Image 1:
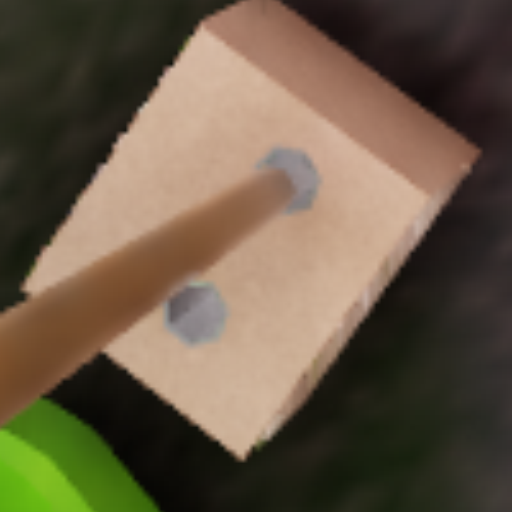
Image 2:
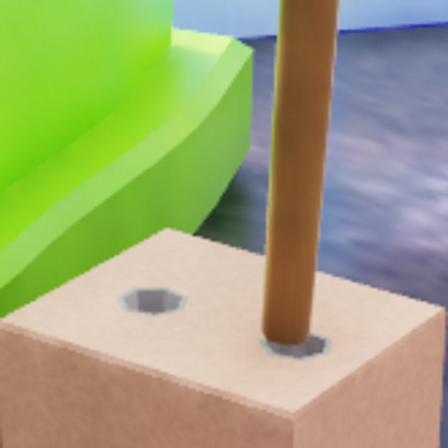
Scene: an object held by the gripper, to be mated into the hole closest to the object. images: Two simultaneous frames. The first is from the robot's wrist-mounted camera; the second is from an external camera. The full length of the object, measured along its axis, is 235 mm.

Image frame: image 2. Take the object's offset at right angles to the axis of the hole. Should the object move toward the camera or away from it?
toward
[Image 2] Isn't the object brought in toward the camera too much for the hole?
No
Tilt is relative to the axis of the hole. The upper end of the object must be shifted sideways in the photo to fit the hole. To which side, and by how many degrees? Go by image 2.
Left, 3°
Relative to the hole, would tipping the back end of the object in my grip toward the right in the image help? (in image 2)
No
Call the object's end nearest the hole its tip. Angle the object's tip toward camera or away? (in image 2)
toward
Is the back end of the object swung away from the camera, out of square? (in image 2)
No
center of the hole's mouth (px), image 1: [286, 180]
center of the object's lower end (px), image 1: [271, 189]
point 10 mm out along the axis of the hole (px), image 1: [259, 200]
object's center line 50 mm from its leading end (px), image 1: [134, 279]
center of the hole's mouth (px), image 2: [296, 344]
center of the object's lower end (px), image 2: [286, 334]
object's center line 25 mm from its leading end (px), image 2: [305, 71]
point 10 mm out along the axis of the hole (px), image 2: [298, 241]
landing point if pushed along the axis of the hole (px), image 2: [286, 337]
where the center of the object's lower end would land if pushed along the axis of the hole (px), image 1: [272, 189]
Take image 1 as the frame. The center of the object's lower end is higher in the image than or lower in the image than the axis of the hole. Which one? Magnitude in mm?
lower, 0.8 mm
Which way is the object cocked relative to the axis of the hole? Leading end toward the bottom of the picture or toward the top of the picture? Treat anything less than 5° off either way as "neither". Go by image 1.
neither
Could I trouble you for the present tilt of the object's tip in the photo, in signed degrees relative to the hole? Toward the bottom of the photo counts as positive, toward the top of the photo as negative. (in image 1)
+3°
